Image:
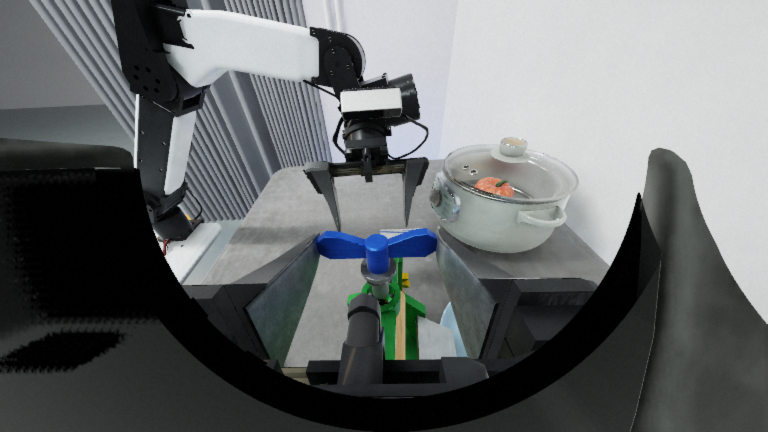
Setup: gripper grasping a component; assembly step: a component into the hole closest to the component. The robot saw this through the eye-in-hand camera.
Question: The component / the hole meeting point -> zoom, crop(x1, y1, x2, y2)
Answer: crop(330, 250, 430, 350)
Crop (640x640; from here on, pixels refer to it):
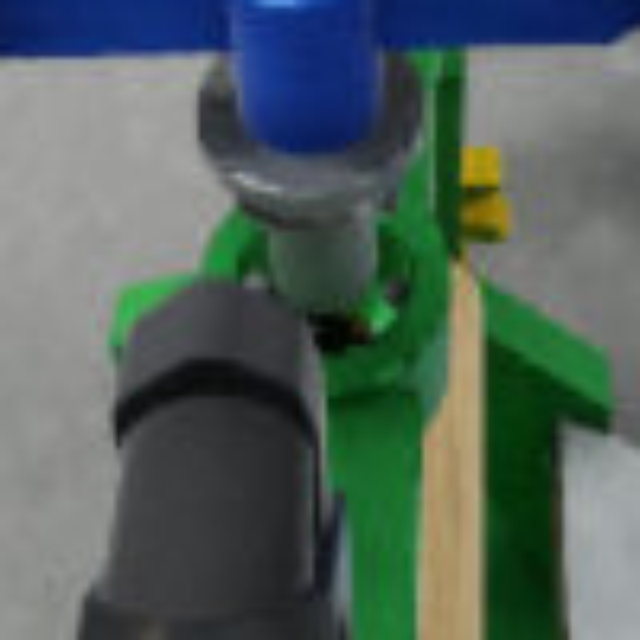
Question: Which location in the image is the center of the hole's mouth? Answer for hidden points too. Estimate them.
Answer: x=325, y=272
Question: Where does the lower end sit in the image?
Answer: x=324, y=274
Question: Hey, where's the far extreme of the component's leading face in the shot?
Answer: x=321, y=230
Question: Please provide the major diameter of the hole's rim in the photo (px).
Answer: 170 px
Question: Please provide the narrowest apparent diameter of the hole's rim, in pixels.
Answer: 150 px
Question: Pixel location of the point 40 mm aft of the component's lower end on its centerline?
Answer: x=305, y=34
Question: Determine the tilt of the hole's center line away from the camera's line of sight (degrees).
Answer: 33°
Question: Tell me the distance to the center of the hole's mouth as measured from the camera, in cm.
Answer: 18.1 cm
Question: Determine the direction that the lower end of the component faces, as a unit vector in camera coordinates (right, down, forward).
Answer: [0.04, 0.80, 0.60]
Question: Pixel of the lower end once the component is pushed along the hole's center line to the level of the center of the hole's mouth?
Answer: x=325, y=287
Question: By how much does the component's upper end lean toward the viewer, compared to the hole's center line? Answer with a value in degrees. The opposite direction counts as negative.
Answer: -2
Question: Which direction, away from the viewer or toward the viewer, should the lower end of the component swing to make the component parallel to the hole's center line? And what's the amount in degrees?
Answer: Away, 2°
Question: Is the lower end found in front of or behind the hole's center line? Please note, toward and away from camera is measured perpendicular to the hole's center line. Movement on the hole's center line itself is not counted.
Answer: In front
